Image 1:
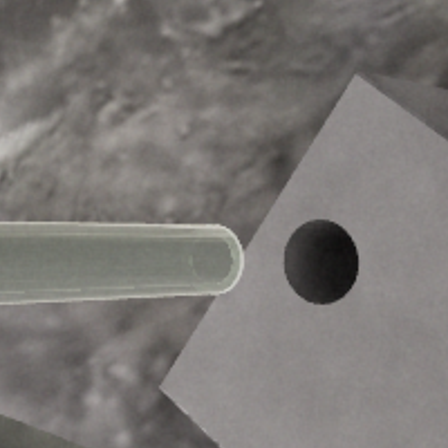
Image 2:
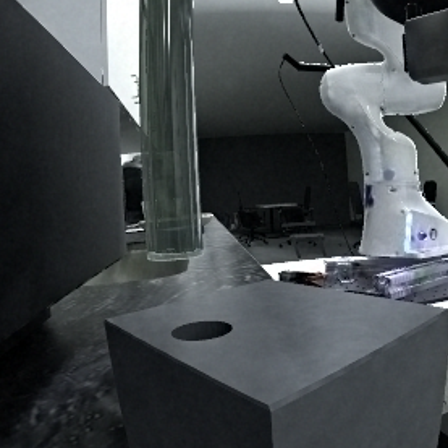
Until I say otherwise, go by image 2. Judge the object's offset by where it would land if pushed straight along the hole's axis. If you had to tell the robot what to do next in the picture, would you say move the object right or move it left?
I'd say move it right.
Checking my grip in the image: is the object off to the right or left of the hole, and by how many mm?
Left, 3.3 mm
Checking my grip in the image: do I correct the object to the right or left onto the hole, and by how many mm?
Right, 3.3 mm
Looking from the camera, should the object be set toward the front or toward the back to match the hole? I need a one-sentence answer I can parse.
It should be set toward the back.
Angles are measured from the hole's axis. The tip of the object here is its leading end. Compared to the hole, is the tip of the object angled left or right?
Left.
